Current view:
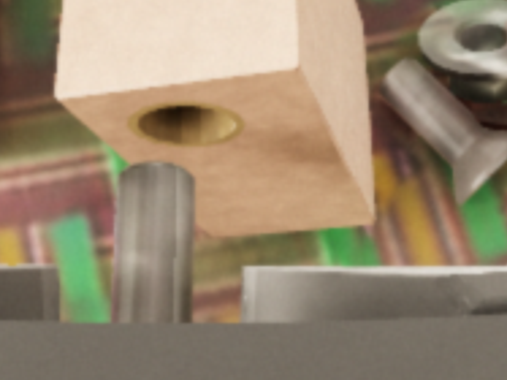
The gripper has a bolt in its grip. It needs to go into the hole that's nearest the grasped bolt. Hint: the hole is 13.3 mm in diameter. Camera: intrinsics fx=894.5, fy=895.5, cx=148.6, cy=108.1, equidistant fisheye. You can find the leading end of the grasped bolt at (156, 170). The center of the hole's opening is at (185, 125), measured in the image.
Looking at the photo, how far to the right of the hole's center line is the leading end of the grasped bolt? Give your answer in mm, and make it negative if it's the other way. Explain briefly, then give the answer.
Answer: Leading end at (156, 170), hole at (185, 125)
Gap along the axis ≈ 6.6 mm
Pushed straight in, it lands at (158, 123)
Its miss has a component of 27.8 px left
Scale that way ≈ 7.43 px/mm
Offset = 27.8 / 7.43 = 3.7 mm
Answer: -3.7
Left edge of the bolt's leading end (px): (117, 169)
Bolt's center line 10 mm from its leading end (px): (154, 244)
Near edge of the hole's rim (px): (187, 105)
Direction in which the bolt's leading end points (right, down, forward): [0.03, -0.93, 0.37]
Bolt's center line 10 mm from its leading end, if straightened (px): (153, 243)
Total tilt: 2°
